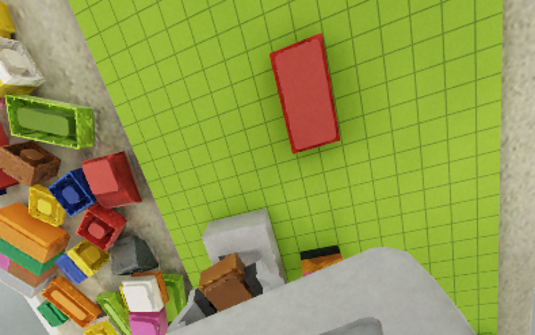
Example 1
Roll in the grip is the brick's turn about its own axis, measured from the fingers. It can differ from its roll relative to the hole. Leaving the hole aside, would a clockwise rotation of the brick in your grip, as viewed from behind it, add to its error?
No

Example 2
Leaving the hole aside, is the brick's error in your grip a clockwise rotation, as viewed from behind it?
No

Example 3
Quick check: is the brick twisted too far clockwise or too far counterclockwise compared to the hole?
counterclockwise

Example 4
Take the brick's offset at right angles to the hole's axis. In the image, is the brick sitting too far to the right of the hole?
No

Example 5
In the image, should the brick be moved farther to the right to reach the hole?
Yes

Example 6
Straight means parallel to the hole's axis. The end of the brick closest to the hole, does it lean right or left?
It leans left.

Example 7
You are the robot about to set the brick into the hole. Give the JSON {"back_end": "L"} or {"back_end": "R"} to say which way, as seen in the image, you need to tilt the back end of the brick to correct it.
{"back_end": "L"}
